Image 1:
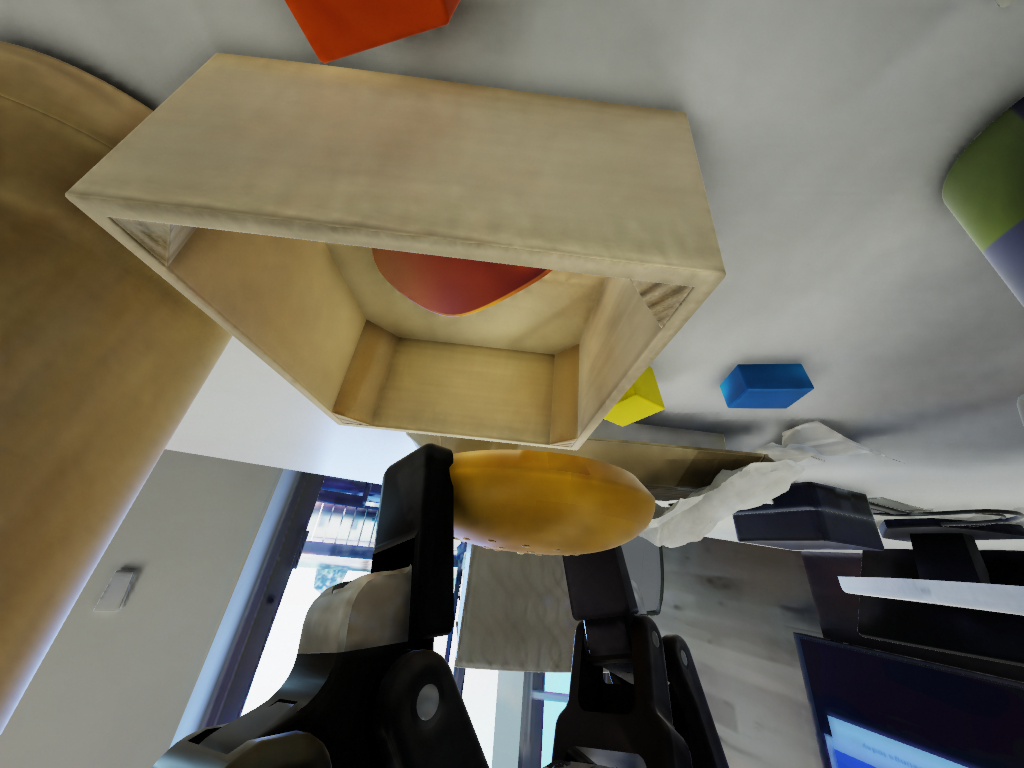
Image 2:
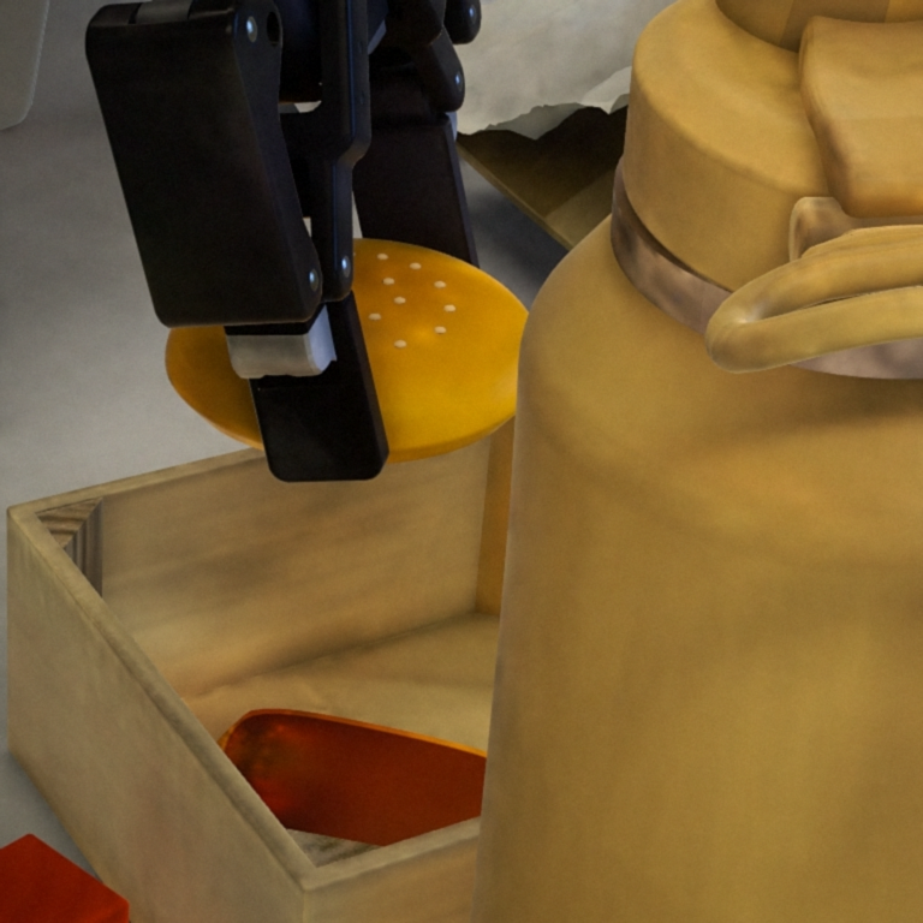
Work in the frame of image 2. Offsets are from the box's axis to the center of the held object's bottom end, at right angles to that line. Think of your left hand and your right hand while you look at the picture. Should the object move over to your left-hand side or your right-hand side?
It should move over to the right-hand side.

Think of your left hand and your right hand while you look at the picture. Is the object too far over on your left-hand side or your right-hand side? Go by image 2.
It's too far over on the left-hand side.

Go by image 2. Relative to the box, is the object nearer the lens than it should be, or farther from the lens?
Farther

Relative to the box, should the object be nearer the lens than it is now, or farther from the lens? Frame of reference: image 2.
Nearer

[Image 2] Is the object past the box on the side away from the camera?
Yes
